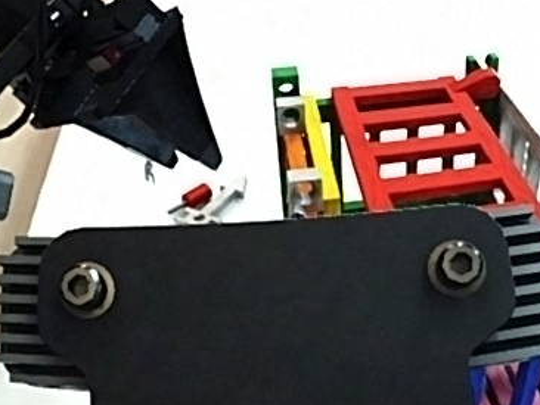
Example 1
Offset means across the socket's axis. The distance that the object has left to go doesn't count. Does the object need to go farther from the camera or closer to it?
Closer to the camera, by 4 mm.
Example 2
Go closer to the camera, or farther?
Closer.
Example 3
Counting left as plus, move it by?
-5 mm
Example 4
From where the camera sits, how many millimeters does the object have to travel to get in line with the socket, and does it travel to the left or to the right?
5 mm, to the right
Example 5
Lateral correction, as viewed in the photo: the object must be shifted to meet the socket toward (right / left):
Right
